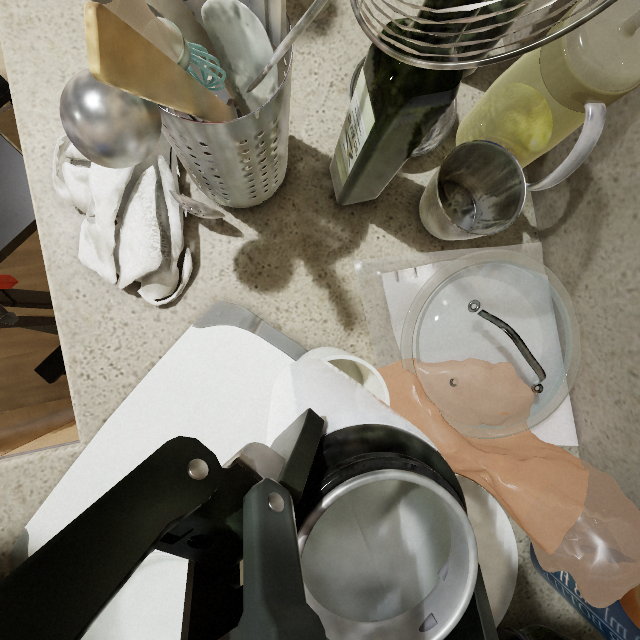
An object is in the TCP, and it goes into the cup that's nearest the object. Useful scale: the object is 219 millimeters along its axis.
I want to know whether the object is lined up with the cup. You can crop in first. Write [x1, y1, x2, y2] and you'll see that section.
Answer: [150, 270, 440, 560]
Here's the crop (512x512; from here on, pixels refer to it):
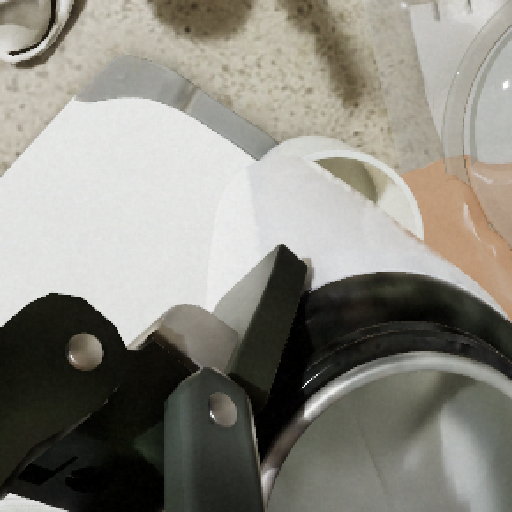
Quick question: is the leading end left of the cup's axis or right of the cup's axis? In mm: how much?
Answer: 29 mm left
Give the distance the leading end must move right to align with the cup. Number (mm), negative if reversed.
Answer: 29
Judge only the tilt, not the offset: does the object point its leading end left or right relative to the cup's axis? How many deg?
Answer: 1 deg left
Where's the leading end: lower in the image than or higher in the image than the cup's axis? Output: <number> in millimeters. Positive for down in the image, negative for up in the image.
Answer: -10
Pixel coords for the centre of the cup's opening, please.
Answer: (337, 239)
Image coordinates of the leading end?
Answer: (283, 223)
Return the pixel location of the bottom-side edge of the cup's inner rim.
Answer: (337, 321)
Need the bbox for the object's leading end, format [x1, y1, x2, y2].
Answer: [215, 155, 349, 291]
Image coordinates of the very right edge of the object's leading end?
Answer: (350, 221)
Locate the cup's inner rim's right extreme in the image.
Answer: (417, 237)
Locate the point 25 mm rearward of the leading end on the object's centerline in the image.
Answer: (288, 235)
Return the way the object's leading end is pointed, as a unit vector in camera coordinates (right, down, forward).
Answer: [-0.13, 0.00, 0.99]
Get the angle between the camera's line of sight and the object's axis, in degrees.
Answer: 14
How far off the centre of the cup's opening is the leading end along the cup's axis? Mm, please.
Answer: Hard to tell at this size: about 0 to 20 mm. A closer look would settle it.
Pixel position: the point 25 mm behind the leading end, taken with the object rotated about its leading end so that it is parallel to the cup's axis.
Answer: (288, 234)
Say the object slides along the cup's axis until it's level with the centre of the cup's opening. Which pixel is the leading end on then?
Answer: (282, 221)
